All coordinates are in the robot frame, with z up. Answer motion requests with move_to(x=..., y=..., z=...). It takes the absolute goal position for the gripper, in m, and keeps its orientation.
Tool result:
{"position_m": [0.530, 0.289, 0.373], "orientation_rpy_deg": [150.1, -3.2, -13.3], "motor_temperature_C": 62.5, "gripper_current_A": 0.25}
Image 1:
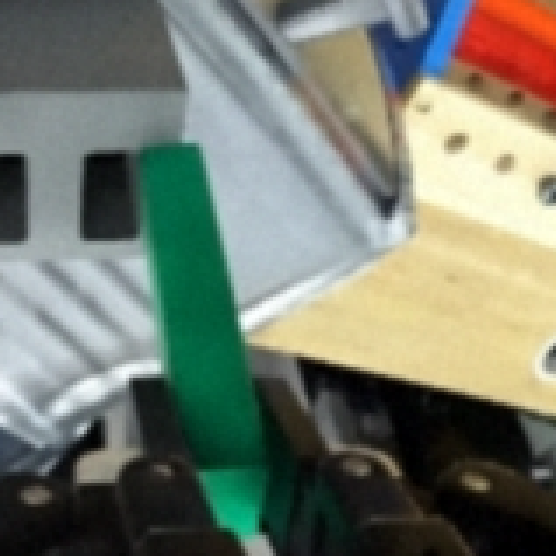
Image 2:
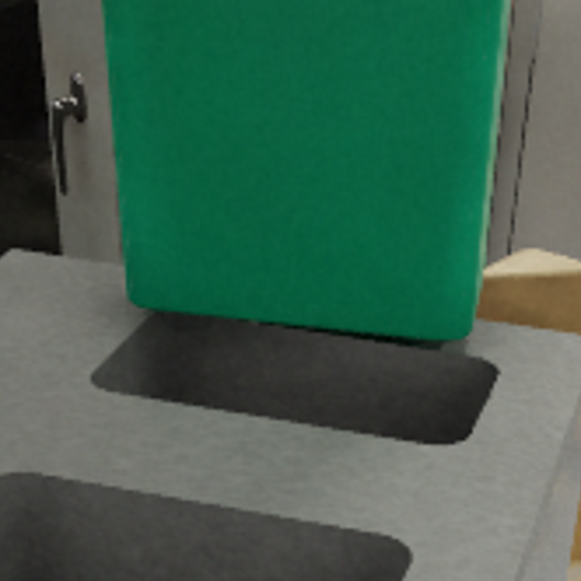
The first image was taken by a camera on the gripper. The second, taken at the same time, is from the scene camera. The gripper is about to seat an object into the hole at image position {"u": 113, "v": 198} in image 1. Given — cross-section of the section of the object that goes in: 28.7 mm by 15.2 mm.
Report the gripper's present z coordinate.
0.373 m
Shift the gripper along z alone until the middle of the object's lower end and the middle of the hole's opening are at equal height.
move_to(x=0.530, y=0.289, z=0.372)
